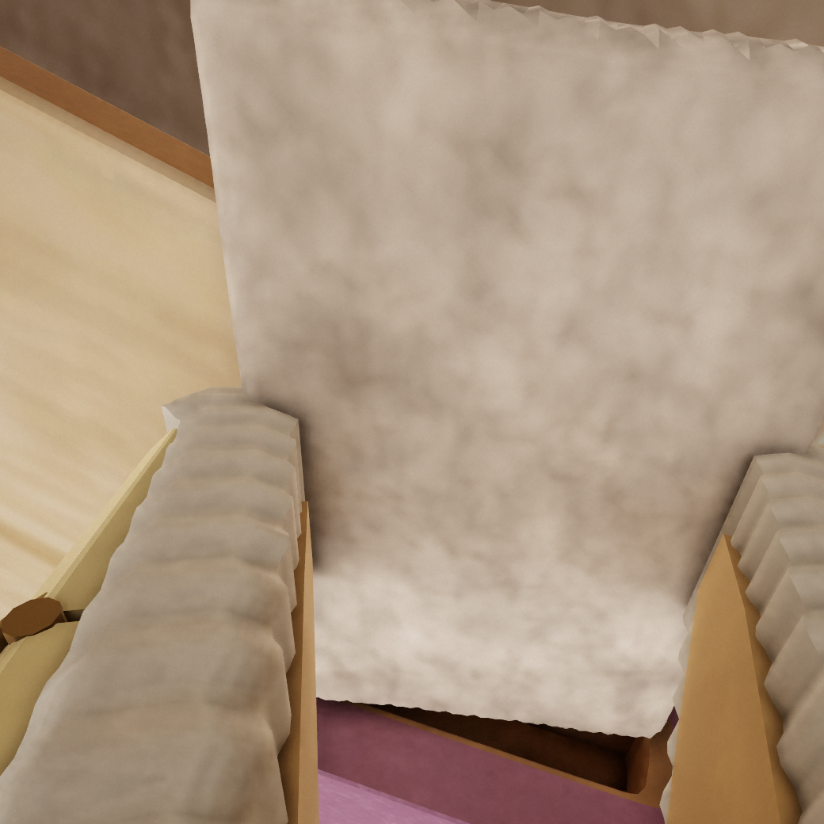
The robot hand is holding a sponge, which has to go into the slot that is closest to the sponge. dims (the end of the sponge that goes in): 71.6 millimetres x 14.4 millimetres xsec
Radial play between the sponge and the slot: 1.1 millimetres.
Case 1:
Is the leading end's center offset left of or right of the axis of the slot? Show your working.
Leading end at (474, 689), slot at (461, 693)
Gap along the axis ≈ 1.8 mm
Pushed straight in, it lands at (473, 694)
Its miss has a component of 12.4 px right
Scale that way ≈ 5.08 px/mm
Offset = 12.4 / 5.08 = 2.4 mm
=> right
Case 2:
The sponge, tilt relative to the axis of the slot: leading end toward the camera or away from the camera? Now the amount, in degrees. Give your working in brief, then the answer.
Leading end at (474, 689)
50 mm back along its center line: (508, 487)
If it were straight, that would be at (512, 488)
The difference has a component of 0.3 px away from the camera
At about 4.14 px/mm, that's 0.3 / 4.14 = 0.1 mm
Its rear end leans asin(0.1 / 50) = 0° that way
=> 0°
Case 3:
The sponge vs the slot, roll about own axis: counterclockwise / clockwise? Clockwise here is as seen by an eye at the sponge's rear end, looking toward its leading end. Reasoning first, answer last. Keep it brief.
Across its leading end, its midline runs from (299, 669) to (647, 709)
Matched to the slot, that would run from (314, 639) to (651, 744)
So it's rolled about 12° counterclockwise
=> counterclockwise
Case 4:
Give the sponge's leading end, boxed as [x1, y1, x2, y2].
[288, 640, 655, 743]
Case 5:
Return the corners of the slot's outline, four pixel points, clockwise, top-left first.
(312, 608), (649, 713), (649, 800), (268, 673)
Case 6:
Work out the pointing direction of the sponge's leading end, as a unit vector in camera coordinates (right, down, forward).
[-0.11, 0.84, 0.54]
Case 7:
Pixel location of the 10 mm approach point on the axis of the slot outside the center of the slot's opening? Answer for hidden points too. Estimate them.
(466, 662)
